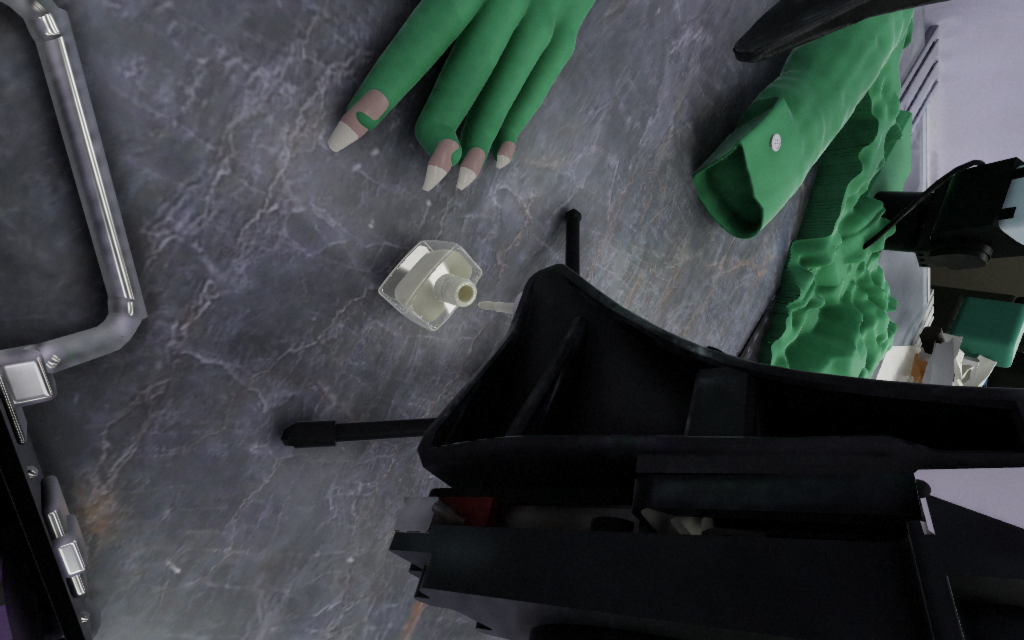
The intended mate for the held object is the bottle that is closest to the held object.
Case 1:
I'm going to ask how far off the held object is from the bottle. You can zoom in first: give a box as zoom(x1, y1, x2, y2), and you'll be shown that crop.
zoom(430, 260, 530, 360)
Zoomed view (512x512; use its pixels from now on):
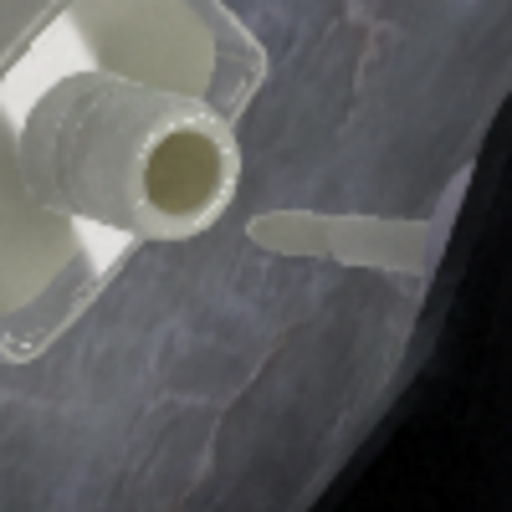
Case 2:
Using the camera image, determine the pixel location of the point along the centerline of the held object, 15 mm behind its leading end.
(389, 244)
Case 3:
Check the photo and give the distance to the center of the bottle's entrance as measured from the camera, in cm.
20.4 cm
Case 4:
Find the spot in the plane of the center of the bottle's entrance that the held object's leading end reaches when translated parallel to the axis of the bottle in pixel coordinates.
(203, 210)
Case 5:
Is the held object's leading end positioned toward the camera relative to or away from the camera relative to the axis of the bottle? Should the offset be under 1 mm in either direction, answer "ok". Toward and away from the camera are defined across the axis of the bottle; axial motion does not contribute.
away
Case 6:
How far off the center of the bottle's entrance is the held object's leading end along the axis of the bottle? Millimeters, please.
7.4 mm
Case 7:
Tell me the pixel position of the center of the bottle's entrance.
(183, 173)
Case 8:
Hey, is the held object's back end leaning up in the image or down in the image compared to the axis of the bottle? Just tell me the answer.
up
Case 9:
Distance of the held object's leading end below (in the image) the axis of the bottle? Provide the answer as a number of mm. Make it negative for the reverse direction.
2.4
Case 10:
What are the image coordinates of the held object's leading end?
(259, 228)
